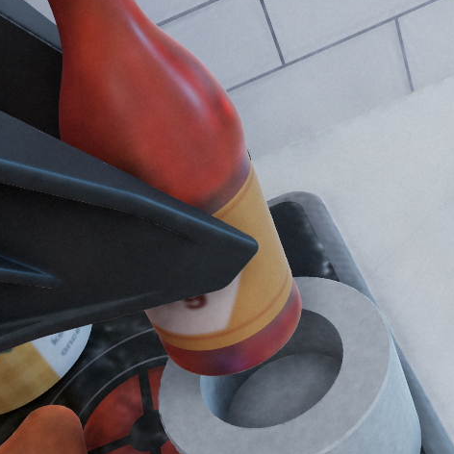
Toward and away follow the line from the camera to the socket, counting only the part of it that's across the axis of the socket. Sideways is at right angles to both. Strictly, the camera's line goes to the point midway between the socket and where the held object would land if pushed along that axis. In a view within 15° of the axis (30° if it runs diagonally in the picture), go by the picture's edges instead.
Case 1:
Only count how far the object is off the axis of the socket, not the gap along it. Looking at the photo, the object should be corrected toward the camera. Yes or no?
Yes

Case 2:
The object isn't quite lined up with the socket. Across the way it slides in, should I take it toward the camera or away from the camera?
toward

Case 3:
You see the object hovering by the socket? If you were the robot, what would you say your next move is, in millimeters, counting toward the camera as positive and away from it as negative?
+4 mm

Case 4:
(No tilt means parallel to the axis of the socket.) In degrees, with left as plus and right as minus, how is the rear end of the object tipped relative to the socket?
-3°

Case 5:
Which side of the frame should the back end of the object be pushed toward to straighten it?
Left

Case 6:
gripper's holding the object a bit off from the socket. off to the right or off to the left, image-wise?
to the left

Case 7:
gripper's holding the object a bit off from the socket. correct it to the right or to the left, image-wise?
to the right

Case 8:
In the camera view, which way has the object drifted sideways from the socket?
To the left
